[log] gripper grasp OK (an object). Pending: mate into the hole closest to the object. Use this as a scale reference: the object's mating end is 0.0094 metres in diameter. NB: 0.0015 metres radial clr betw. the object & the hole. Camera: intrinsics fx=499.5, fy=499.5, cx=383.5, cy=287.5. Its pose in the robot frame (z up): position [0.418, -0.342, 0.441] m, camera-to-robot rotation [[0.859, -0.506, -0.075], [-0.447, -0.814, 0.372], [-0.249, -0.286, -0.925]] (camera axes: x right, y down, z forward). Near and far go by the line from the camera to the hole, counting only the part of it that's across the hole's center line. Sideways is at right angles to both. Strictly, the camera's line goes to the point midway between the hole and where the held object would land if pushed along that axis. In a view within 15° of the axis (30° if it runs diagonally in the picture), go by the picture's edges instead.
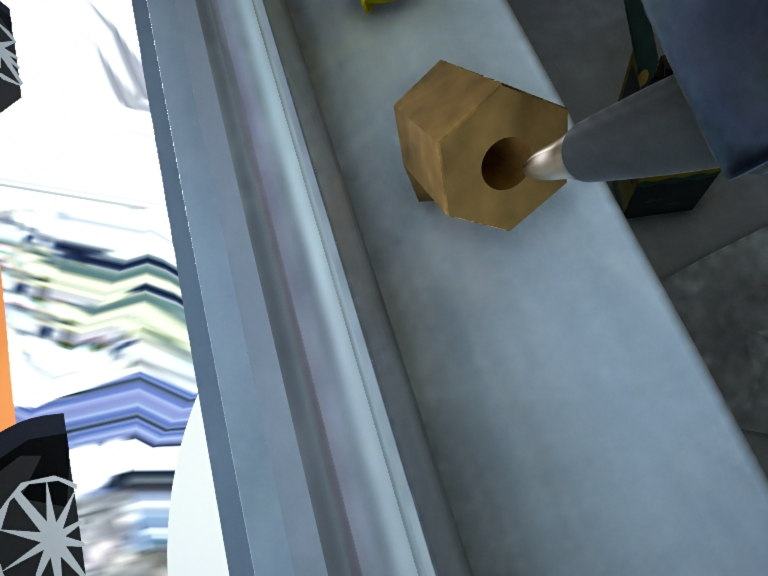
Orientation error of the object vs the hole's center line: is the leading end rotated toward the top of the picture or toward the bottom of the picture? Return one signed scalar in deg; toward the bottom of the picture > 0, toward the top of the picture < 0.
18.0
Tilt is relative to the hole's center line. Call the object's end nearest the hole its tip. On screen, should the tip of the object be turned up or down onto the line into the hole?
up
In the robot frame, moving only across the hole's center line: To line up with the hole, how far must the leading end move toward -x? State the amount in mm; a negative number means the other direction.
1.2
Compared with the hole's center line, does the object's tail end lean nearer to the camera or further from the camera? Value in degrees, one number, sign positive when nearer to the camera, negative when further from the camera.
17.8
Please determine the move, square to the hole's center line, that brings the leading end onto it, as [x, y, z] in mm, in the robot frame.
[-1.2, -1.0, -1.4]
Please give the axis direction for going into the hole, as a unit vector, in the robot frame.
[0.00, 0.82, -0.57]
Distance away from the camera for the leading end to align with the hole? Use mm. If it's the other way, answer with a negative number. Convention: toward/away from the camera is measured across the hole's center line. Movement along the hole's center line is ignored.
0.9
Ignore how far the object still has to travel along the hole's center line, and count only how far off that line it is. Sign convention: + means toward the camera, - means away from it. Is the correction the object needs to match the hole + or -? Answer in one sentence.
The correction is -.
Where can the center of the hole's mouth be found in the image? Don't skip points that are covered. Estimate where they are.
(506, 164)
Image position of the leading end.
(530, 169)
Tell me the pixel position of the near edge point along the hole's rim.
(487, 151)
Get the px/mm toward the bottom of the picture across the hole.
4.6
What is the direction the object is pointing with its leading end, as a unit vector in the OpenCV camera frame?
[-0.13, -0.11, 0.99]
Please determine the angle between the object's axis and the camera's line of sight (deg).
24.3
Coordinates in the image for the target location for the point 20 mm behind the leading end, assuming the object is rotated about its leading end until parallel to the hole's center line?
(583, 203)
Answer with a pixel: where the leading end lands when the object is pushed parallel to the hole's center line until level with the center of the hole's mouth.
(508, 155)
